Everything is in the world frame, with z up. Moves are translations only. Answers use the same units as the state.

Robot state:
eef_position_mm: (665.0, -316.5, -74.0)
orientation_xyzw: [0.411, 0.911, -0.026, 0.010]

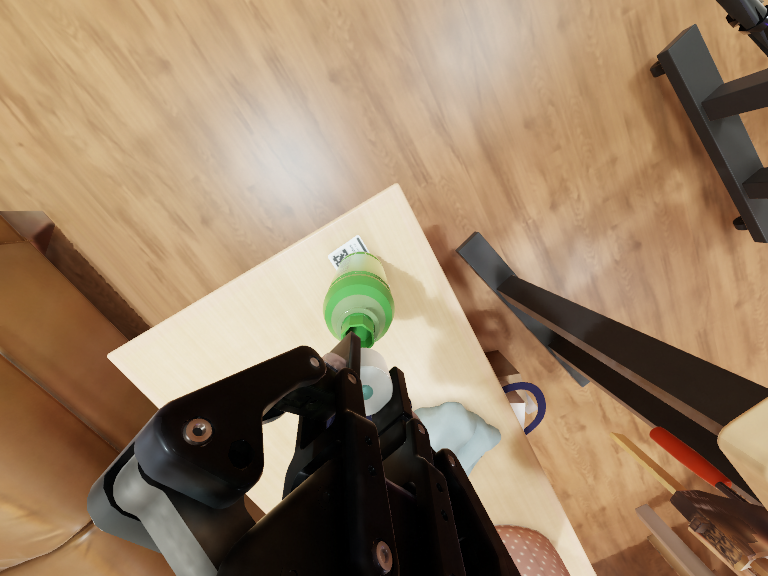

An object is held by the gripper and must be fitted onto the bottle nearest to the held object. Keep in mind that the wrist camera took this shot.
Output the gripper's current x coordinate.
665.0
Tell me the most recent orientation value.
[0.411, 0.911, -0.026, 0.010]
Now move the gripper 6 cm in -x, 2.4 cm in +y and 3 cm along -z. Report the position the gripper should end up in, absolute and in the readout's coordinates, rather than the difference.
(605.0, -292.5, -104.0)
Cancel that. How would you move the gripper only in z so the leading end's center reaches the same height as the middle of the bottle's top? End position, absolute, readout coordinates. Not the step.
(665.0, -316.5, -109.3)
